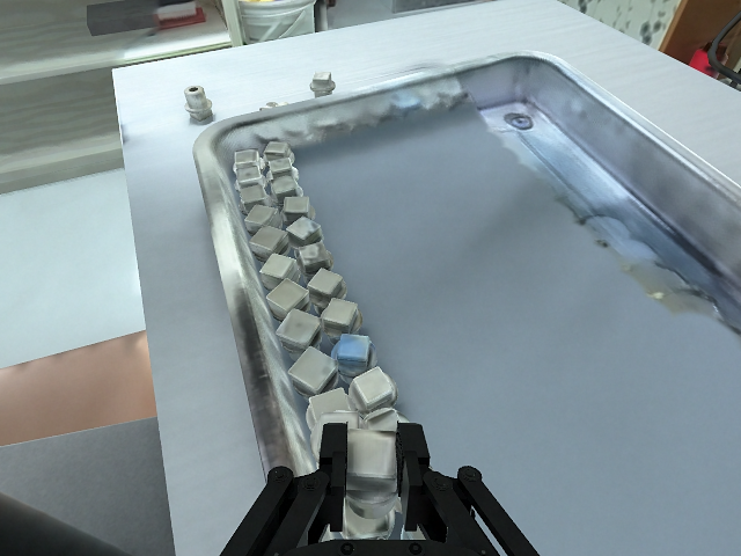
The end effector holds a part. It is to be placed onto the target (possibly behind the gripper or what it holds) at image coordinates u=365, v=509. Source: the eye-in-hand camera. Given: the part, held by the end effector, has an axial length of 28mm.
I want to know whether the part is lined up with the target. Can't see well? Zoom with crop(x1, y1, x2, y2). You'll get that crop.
crop(290, 386, 460, 556)
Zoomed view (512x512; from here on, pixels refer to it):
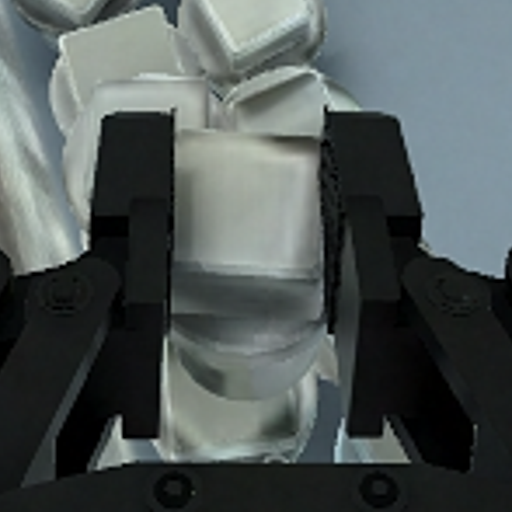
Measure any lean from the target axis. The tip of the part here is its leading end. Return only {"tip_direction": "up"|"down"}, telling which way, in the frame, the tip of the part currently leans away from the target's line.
{"tip_direction": "down"}
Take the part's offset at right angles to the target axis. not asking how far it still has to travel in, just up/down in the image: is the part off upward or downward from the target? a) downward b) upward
a
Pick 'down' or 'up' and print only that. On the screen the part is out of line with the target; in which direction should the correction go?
up
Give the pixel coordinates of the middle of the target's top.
(228, 373)
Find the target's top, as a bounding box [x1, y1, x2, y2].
[161, 299, 299, 452]
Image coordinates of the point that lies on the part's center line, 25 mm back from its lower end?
(244, 214)
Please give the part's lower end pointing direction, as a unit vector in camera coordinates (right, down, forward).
[0.01, 0.83, 0.56]
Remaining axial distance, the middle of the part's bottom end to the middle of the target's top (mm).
Can't tell exactly from nearly end-on: probably 20 to 43 mm. A look from the side would help.
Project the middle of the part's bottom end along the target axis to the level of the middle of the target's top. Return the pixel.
(248, 387)
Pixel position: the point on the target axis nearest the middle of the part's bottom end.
(225, 315)
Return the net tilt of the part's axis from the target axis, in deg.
14.9°
